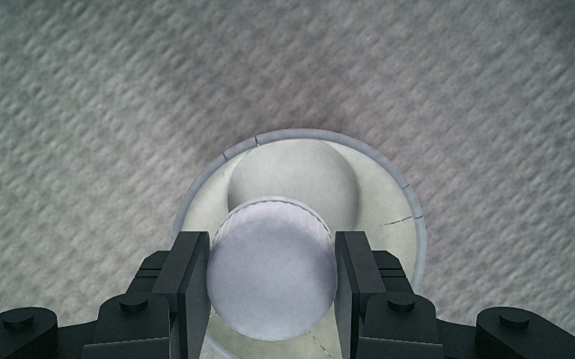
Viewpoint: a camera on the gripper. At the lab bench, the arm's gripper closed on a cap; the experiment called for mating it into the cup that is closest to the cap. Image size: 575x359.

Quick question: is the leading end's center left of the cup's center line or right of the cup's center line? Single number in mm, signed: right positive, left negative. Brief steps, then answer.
Leading end at [273, 254], cup at [301, 260]
Gap along the axis ≈ 11.6 mm
Pushed straight in, it lands at [273, 241]
Its miss has a component of 26.6 px left
Scale that way ≈ 3.59 px/mm
Offset = 26.6 / 3.59 = 7.4 mm
Final answer: -7.4
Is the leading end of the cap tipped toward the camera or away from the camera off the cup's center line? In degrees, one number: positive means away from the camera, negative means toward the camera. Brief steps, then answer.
If it were straight, the cap would be seen about 17° from end-on
It's seen about 22° from end-on
Its tail end leans 22 - 17 = 5° away from the camera, so its leading end points toward the camera
Final answer: -5
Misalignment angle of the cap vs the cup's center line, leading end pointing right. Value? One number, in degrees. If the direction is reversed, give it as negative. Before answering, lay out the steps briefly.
Leading end at [273, 254]
10 mm back along its center line: [272, 269]
If it were straight, that would be at [272, 266]
The difference has a component of 0.5 px left
At about 4.08 px/mm, that's 0.5 / 4.08 = 0.1 mm
Its tail end leans asin(0.1 / 10) = 1° that way, so its leading end points right
Final answer: +1
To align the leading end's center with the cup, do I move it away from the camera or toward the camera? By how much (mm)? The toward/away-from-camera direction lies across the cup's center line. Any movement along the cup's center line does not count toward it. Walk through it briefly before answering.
Leading end at [273, 254], cup at [301, 260]
Gap along the axis ≈ 11.6 mm
Pushed straight in, it lands at [273, 241]
Its miss has a component of 19.8 px toward the camera
Scale that way ≈ 3.45 px/mm
Offset = 19.8 / 3.45 = 5.7 mm
Final answer: away, 5.7 mm
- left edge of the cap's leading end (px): [211, 256]
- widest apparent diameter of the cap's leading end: 123 px
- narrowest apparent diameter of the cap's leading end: 114 px
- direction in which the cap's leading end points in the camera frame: [0.00, -0.27, 0.96]
